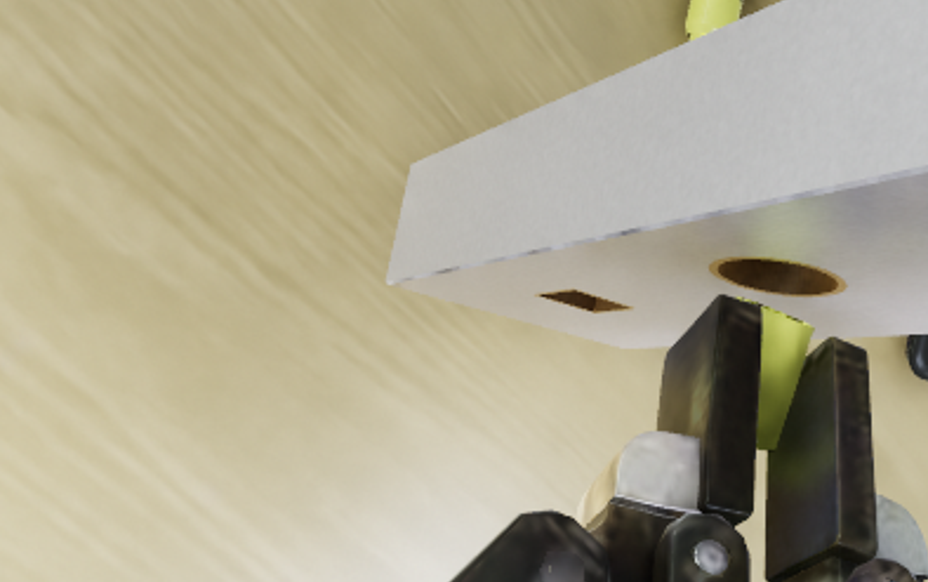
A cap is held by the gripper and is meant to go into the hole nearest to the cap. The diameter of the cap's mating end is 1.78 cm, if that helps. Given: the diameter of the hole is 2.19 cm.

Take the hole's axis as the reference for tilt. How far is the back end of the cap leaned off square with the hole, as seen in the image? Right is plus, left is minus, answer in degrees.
-14°
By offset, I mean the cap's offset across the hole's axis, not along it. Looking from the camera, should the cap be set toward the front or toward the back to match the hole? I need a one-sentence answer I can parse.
It should be set toward the back.
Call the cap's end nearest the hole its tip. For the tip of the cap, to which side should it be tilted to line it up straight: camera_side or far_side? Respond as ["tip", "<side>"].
["tip", "far_side"]
